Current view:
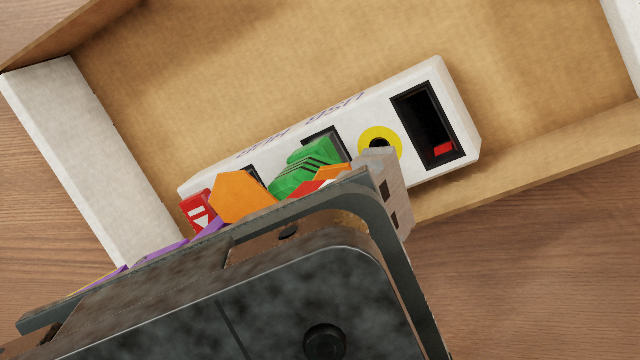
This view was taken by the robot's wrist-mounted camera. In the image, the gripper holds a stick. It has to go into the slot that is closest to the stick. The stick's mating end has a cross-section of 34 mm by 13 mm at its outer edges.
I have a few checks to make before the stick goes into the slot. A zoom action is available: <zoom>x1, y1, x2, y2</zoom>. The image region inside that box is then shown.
<zoom>310, 40, 570, 300</zoom>
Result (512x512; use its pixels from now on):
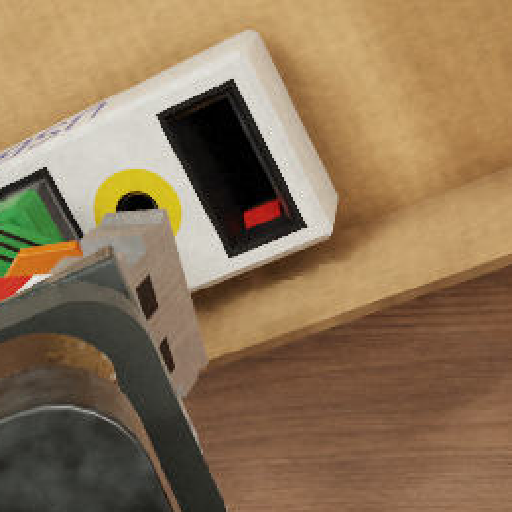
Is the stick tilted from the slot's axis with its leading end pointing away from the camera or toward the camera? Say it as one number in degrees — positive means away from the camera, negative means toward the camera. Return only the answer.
-10.6
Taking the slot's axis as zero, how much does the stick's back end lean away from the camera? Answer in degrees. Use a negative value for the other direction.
10.6
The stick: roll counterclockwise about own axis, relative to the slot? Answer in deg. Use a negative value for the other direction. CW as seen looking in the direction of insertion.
-13.9
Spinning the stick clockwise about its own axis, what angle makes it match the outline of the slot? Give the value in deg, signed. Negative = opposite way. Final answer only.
-13.9
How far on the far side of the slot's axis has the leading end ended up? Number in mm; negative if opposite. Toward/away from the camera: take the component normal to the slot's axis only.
-0.2
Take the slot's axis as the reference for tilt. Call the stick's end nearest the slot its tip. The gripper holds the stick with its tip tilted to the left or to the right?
The tip is tilted to the right.
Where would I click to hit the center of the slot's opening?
(231, 171)
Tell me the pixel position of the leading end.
(161, 284)
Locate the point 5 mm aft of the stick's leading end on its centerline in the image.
(151, 296)
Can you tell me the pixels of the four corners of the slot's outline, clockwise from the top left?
(165, 118), (229, 87), (297, 223), (232, 249)
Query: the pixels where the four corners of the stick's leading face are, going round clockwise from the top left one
(111, 209), (169, 204), (210, 357), (154, 358)
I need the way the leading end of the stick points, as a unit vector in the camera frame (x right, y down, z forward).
[0.47, -0.46, 0.75]
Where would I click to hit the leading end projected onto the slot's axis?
(178, 293)
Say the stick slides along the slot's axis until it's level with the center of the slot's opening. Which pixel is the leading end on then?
(218, 164)
